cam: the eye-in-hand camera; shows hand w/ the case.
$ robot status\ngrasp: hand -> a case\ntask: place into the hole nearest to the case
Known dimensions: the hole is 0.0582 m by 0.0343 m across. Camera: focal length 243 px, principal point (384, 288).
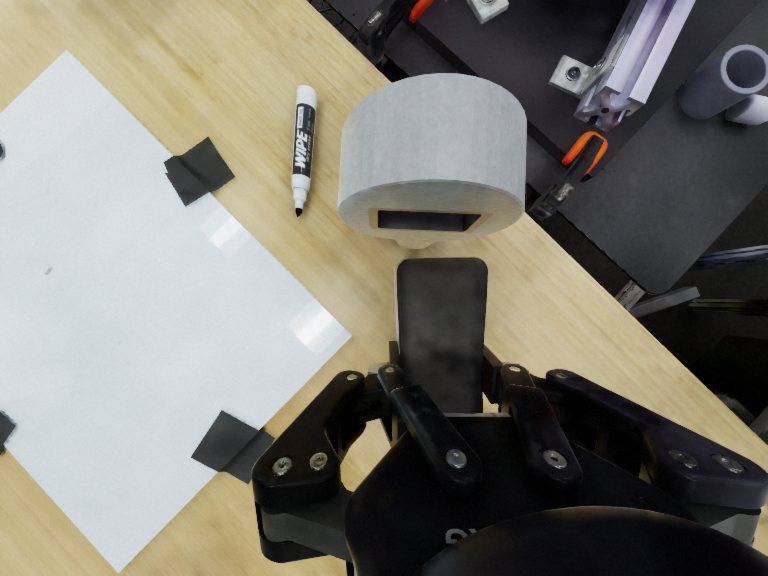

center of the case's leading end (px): (437, 257)
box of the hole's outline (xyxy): [375, 210, 484, 231]
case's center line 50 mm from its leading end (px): (437, 337)
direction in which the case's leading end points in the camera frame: [-0.01, -1.00, -0.09]
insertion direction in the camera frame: [0.05, -1.00, 0.04]
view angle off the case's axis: 88 deg
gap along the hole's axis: 20 mm
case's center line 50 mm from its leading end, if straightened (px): (434, 339)
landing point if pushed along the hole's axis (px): (439, 224)

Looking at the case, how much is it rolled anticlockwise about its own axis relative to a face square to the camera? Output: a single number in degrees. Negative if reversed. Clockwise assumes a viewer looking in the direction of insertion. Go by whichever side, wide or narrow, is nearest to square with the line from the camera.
-11

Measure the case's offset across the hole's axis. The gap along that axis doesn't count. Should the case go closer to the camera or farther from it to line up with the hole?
Closer

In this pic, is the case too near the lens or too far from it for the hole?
Too far

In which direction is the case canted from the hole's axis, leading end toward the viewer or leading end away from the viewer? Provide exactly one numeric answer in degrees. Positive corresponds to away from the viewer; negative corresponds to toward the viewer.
-8

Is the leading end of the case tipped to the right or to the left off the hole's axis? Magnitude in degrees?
left, 2 deg

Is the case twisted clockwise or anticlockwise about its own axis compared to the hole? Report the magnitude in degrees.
0 deg
